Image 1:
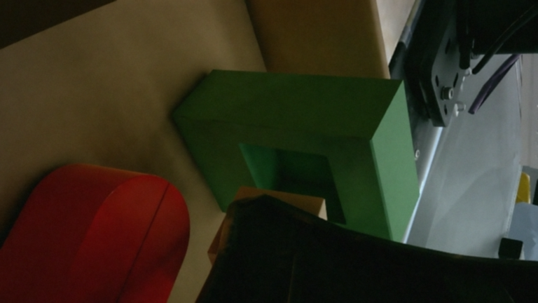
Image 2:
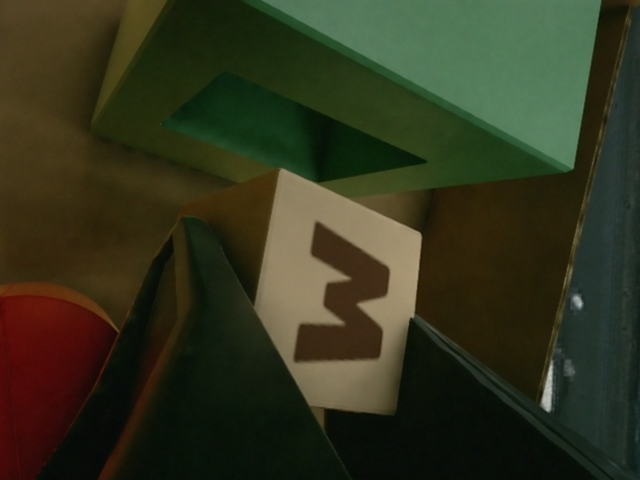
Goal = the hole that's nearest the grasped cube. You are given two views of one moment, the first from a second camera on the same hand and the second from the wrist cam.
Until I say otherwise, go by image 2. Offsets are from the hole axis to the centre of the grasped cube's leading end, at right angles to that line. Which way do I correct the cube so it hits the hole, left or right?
left

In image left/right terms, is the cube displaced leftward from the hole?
No

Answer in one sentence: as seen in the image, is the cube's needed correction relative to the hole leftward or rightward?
Its needed correction is leftward.

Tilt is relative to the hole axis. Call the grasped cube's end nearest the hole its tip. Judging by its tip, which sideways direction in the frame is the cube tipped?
Left

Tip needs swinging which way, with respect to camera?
Toward the camera.

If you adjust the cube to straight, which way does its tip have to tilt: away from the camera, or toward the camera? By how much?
Toward the camera, 9 degrees
